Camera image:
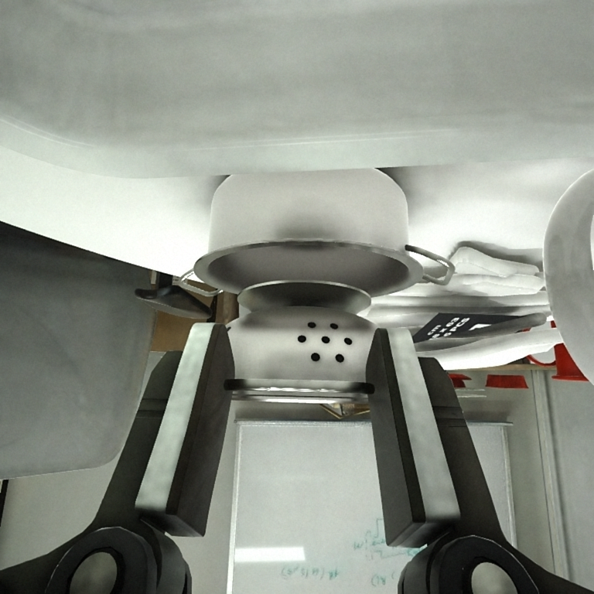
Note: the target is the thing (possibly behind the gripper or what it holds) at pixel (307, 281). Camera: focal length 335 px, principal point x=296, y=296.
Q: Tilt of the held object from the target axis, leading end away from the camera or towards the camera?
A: away

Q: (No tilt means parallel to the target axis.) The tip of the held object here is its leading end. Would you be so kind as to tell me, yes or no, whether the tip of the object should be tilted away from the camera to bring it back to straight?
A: No

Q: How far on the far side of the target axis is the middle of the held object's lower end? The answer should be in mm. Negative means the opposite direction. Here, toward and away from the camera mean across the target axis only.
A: -8.2

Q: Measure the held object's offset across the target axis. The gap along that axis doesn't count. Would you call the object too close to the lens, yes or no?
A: Yes

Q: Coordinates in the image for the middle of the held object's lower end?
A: x=304, y=301

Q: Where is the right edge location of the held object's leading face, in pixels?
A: x=370, y=302

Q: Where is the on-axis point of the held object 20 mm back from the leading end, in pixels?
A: x=303, y=348

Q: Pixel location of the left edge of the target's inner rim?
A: x=208, y=279

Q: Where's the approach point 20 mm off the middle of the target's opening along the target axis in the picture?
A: x=306, y=324

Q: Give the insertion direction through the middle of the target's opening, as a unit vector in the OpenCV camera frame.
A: [0.02, -0.98, 0.20]

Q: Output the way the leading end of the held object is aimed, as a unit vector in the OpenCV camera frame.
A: [0.02, -0.96, 0.28]

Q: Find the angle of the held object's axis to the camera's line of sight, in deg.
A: 74

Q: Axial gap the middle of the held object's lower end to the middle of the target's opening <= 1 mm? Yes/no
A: no

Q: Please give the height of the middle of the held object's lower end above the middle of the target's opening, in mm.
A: 11.2

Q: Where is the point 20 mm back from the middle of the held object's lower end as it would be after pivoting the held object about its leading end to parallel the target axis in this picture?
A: x=303, y=348

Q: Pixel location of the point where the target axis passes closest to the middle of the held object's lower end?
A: x=306, y=305

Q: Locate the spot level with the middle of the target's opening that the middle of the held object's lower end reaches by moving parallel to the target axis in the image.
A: x=304, y=276
